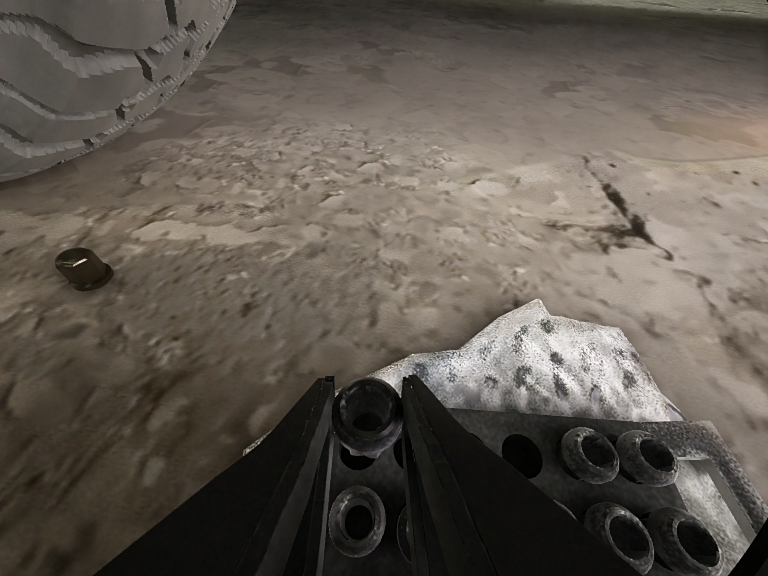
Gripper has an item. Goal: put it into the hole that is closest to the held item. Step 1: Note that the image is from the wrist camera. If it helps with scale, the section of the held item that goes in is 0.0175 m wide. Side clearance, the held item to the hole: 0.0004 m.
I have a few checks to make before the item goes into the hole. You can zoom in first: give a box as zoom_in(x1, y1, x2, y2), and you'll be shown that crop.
zoom_in(290, 370, 430, 510)
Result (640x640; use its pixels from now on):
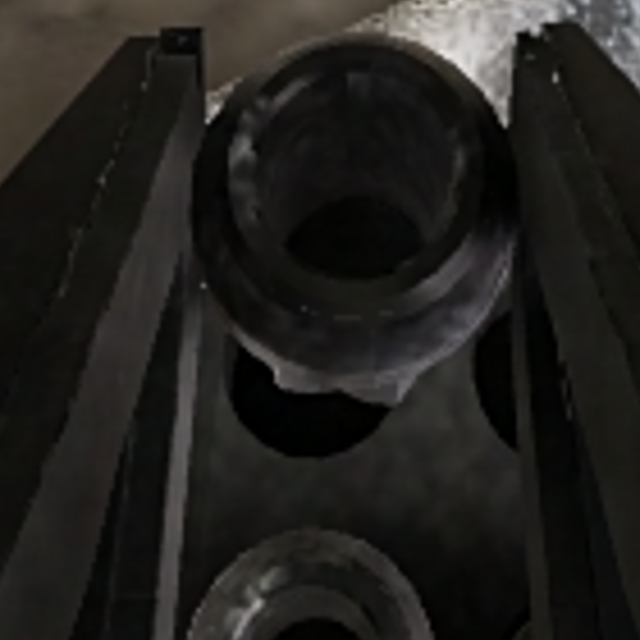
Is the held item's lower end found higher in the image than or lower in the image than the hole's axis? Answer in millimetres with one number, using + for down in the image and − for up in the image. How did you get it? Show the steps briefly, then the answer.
Bottom at x=353, y=290, hole at x=314, y=354
Gap along the axis ≈ 39.0 mm
Pushed straight in, it lands at x=351, y=401
Its miss has a component of 46.7 px down in the image
Scale that way ≈ 11.11 px/mm
Offset = 46.7 / 11.11 = 4.2 mm
Answer: 4.2
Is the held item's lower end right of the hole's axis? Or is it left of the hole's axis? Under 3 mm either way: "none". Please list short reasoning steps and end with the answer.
Bottom at x=353, y=290, hole at x=314, y=354
Gap along the axis ≈ 39.0 mm
Pushed straight in, it lands at x=351, y=401
Its miss has a component of 39.2 px right
Scale that way ≈ 9.99 px/mm
Offset = 39.2 / 9.99 = 3.9 mm
Answer: right
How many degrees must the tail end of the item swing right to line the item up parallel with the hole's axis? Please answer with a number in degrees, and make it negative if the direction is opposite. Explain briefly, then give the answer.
Bottom at x=353, y=290
20 mm back along its center line: x=355, y=208
If it were straight, that would be at x=355, y=206
The difference has a component of 0.2 px right
At about 14.95 px/mm, that's 0.2 / 14.95 = 0.0 mm
Its tail end leans asin(0.0 / 20) = 0° that way
Answer: 0
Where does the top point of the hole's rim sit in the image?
x=319, y=257
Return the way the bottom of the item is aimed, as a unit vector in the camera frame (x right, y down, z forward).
[-0.05, 0.64, 0.76]
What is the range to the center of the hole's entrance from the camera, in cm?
15.9 cm
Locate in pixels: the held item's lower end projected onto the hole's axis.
x=306, y=233
